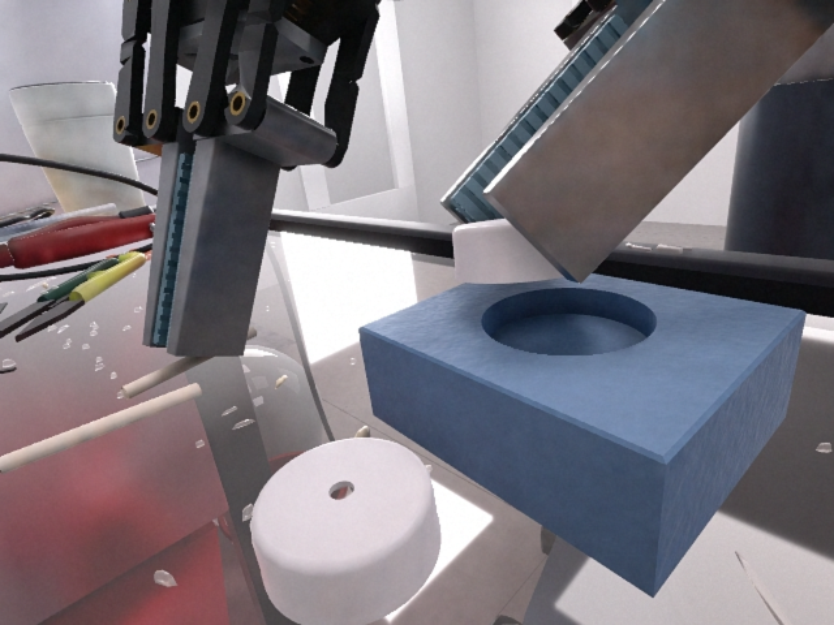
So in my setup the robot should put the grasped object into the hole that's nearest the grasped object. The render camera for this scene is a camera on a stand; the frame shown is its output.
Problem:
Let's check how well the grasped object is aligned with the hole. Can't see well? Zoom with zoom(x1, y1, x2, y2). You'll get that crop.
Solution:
zoom(320, 100, 700, 480)
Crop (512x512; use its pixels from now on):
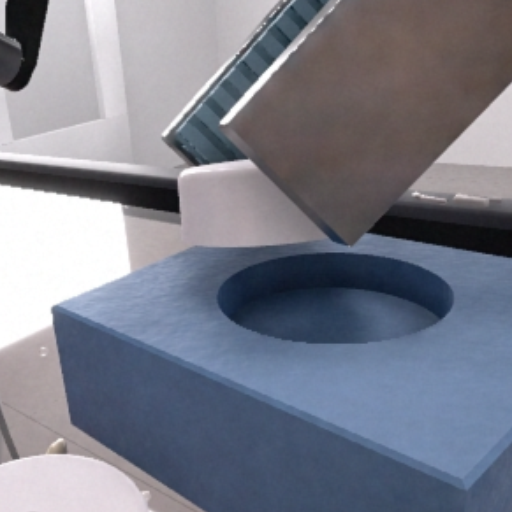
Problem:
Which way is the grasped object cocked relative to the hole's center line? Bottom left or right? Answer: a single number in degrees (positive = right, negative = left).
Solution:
2
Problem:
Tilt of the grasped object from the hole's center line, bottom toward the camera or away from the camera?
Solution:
Toward
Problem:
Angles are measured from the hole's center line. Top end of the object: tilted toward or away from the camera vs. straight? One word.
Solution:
away
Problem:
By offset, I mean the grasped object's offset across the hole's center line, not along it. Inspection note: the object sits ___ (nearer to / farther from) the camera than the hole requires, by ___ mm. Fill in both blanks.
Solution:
Farther from, 7.8 mm
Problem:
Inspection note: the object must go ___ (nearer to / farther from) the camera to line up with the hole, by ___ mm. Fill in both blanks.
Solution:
Nearer to, 7.8 mm
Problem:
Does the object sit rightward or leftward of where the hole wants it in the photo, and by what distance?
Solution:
Leftward, 8.5 mm
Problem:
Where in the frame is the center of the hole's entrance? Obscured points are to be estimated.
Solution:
(329, 291)
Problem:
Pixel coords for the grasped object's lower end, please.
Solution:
(273, 230)
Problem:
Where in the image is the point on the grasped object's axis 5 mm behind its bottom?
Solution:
(271, 199)
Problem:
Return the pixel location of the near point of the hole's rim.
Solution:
(335, 344)
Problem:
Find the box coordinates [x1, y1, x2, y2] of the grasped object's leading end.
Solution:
[181, 216, 371, 247]
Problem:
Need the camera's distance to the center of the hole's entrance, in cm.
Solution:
10.6 cm
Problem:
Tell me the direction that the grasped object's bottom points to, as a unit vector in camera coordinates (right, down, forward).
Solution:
[0.12, 0.97, 0.20]
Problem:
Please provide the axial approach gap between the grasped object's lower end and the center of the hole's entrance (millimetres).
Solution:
7.9 mm
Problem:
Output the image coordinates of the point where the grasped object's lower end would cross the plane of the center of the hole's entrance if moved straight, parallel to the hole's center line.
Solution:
(275, 274)
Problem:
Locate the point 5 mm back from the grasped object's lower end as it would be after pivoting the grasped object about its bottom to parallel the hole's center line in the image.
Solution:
(272, 200)
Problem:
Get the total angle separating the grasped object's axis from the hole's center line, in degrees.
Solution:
10°
